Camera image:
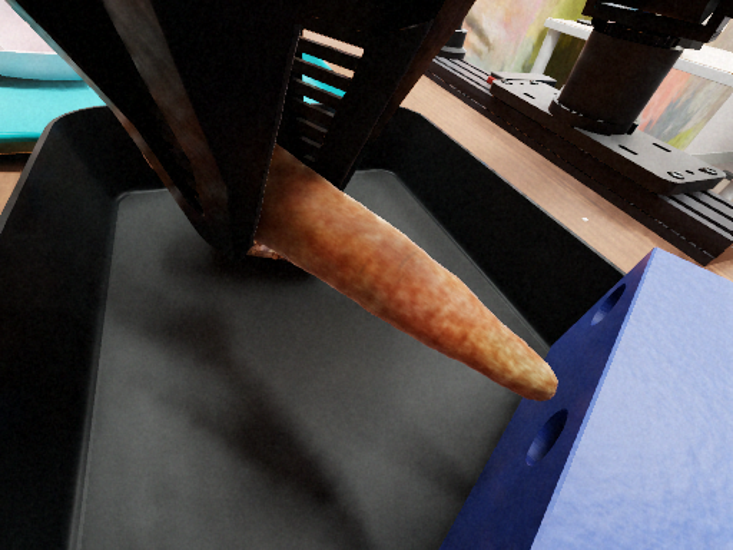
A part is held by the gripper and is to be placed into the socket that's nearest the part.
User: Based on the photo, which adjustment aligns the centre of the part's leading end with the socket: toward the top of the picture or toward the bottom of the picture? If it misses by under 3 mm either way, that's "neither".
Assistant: down

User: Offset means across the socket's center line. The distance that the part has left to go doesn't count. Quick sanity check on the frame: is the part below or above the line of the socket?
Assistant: Above

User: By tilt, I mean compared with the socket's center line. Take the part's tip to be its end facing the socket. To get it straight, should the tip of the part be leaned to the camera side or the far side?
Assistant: Lean it 6.8° to the camera side.

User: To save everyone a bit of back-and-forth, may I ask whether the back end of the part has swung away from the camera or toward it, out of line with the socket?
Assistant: Toward

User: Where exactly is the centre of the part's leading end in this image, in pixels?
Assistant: (555, 394)

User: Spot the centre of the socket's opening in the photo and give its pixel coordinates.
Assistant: (546, 436)

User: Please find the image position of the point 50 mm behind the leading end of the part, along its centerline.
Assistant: (360, 259)

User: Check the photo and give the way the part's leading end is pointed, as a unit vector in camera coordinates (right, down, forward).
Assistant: [0.79, 0.55, -0.28]

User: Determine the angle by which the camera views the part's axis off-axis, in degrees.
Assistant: 71.8°

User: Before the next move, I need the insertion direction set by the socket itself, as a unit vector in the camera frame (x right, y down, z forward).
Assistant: [0.75, 0.53, -0.39]

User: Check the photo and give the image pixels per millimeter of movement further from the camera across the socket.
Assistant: 1.5

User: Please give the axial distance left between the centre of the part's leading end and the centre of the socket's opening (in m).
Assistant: 0.003 m

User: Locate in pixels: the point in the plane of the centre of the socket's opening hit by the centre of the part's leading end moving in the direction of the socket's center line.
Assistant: (570, 405)

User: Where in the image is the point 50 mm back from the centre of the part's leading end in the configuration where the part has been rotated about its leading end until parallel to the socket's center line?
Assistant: (367, 264)

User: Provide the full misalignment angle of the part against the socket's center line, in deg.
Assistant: 6.8°
